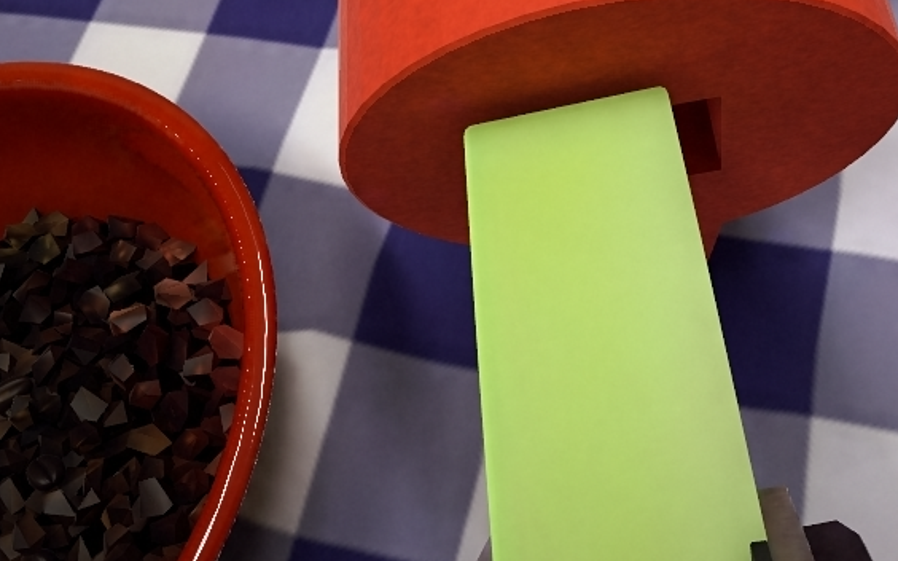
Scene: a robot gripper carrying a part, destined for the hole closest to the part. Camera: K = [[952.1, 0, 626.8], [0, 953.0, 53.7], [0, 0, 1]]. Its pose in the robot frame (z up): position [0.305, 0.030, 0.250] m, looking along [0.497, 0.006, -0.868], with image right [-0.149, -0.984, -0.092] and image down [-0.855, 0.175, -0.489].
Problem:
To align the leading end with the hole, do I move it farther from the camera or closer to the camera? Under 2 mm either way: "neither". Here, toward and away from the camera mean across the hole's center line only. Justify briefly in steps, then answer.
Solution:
Leading end at [580, 146], hole at [632, 151]
Gap along the axis ≈ 3.1 mm
Pushed straight in, it lands at [577, 130]
Its miss has a component of 30.0 px closer to the camera
Scale that way ≈ 2.41 px/mm
Offset = 30.0 / 2.41 = 12.4 mm
Answer: farther

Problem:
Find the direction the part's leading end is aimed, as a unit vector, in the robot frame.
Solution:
[1.00, 0.02, -0.09]

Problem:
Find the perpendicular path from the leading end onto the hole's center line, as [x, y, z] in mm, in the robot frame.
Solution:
[0.0, -8.2, -12.9]

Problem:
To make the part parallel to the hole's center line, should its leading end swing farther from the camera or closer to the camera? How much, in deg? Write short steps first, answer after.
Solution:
Leading end at [580, 146]
50 mm back along its center line: [627, 458]
If it were straight, that would be at [624, 465]
The difference has a component of 4.5 px closer to the camera
At about 0.96 px/mm, that's 4.5 / 0.96 = 4.7 mm
Its rear end leans asin(4.7 / 50) = 5° that way, so its leading end points farther from the camera
Answer: closer, 5°

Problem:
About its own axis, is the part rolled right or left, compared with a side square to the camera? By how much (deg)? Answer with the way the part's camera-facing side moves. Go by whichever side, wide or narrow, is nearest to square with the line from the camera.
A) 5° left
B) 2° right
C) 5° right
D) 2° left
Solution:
A

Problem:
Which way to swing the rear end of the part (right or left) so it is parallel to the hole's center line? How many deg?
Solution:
left, 1°

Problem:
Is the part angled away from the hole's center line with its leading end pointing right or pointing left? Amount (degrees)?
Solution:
left, 1°

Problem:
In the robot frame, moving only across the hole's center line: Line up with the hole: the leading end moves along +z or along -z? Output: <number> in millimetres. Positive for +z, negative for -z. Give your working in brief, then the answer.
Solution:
Move right ≈ 8.8 mm, along [0.00, -1.00, -0.05]
Move farther from the camera ≈ 12.5 mm, along [0.00, 0.05, -1.00]
z: 8.8 × -0.05 + 12.5 × -1.0 = -12.9 mm
Answer: -12.9

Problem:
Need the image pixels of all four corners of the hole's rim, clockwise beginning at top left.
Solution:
[525, 131], [720, 96], [722, 169], [556, 199]

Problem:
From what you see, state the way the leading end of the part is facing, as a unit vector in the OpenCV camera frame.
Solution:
[-0.16, -0.80, 0.58]

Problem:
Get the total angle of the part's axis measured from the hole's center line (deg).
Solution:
5°
